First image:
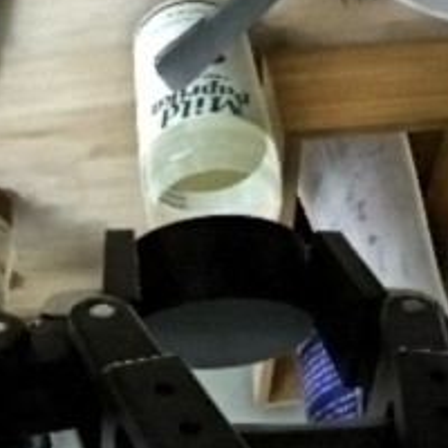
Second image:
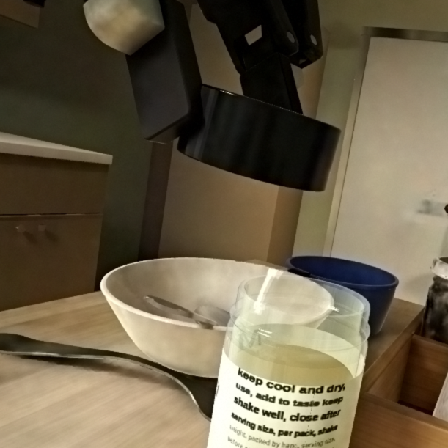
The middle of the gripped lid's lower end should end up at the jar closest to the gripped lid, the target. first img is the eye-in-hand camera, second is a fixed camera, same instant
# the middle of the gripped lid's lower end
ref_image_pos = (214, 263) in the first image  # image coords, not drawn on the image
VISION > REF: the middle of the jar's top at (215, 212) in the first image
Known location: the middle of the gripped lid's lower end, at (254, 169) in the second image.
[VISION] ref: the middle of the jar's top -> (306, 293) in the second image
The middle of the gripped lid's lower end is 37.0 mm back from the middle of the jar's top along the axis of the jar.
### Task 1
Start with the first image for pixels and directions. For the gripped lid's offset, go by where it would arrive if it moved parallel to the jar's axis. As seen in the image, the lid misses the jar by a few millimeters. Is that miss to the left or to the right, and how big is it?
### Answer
To the left, 2 mm
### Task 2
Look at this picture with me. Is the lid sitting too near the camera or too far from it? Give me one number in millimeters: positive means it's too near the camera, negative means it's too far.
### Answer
+25 mm
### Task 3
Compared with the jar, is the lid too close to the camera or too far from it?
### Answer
Too close
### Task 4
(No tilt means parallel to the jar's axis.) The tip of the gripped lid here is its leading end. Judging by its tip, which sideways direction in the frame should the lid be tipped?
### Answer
Left
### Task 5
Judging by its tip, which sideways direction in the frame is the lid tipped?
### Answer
Right
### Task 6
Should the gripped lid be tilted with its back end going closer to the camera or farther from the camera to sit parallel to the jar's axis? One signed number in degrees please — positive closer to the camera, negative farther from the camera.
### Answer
7
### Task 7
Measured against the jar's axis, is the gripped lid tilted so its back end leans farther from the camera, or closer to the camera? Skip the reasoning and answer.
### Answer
farther
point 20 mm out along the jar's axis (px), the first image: (221, 263)
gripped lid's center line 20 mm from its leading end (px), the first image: (219, 334)
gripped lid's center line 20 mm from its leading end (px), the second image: (270, 109)
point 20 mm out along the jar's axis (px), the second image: (316, 234)
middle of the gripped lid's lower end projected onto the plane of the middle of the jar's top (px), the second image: (237, 276)
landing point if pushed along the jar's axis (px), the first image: (201, 160)
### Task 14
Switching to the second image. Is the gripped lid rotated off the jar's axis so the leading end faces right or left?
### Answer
left
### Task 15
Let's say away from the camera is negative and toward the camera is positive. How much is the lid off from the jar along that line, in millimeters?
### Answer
-9 mm
